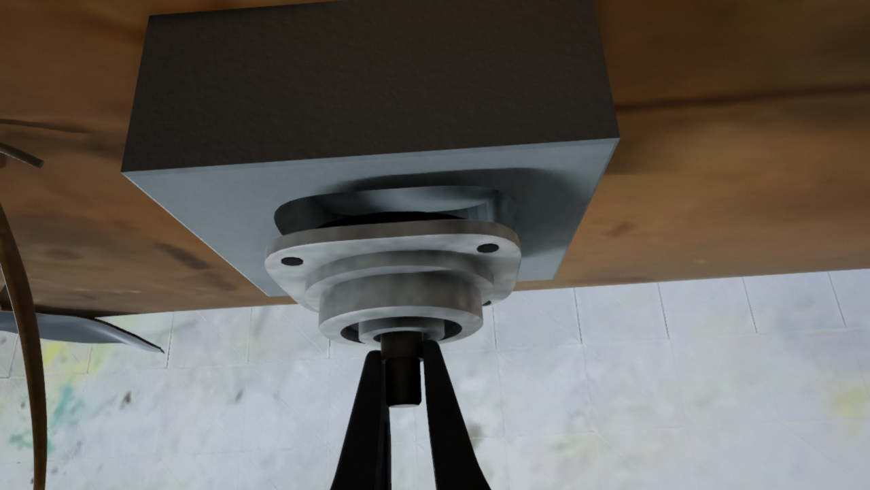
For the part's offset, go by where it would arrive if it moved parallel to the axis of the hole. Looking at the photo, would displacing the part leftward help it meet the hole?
No
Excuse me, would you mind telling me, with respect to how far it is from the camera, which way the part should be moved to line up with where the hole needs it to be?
Farther from the camera
